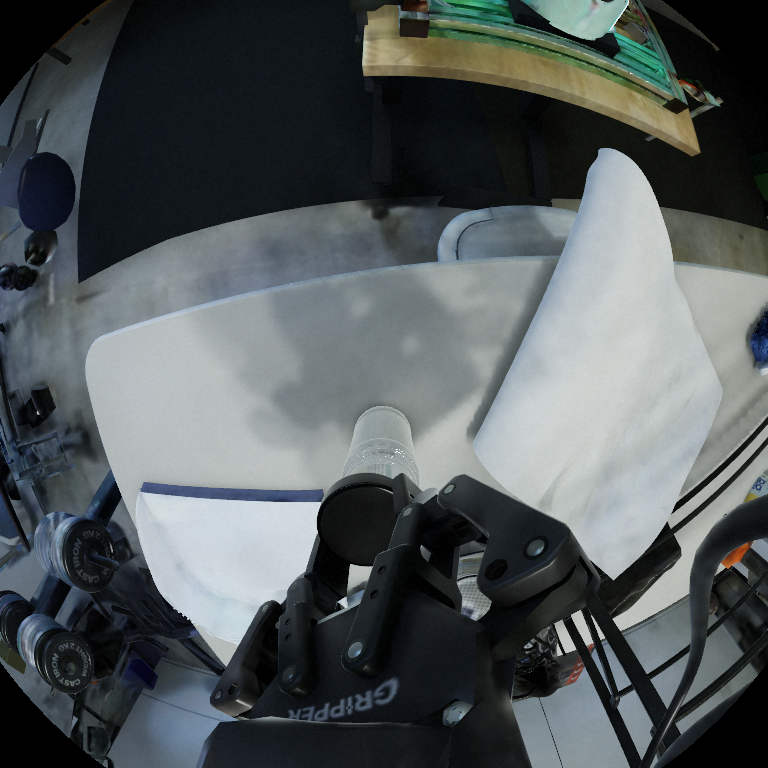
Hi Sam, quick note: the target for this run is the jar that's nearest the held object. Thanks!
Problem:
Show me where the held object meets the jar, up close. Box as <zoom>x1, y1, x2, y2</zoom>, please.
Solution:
<zoom>260, 390, 450, 580</zoom>
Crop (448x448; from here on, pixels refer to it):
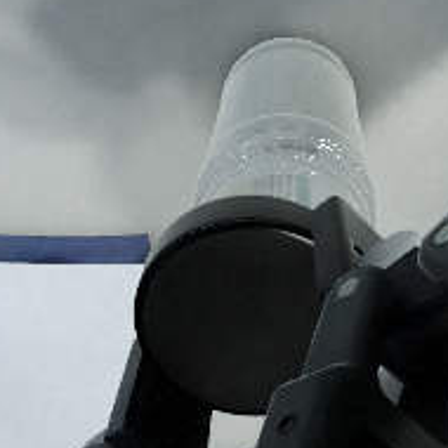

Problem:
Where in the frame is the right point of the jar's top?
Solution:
[371, 246]

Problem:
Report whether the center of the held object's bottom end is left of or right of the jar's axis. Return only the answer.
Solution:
Left

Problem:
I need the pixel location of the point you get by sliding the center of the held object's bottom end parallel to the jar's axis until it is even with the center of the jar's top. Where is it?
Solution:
[258, 247]

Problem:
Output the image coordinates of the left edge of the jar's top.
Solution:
[195, 234]

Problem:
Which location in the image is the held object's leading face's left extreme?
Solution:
[141, 287]

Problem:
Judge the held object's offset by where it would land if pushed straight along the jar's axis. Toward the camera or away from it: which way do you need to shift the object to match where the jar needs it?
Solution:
Toward

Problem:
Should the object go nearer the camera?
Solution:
Yes

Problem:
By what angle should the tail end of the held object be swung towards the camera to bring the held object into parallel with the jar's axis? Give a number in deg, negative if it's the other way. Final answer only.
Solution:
-6

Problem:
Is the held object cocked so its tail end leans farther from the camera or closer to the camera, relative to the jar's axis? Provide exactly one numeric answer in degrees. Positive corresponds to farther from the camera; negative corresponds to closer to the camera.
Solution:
-6

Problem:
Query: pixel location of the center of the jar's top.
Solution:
[283, 241]

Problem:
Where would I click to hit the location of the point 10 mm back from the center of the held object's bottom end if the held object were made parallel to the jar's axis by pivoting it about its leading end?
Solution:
[251, 323]

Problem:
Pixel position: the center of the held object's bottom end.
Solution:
[253, 296]

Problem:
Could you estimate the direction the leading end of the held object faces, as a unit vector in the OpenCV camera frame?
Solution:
[-0.02, -0.11, 0.99]
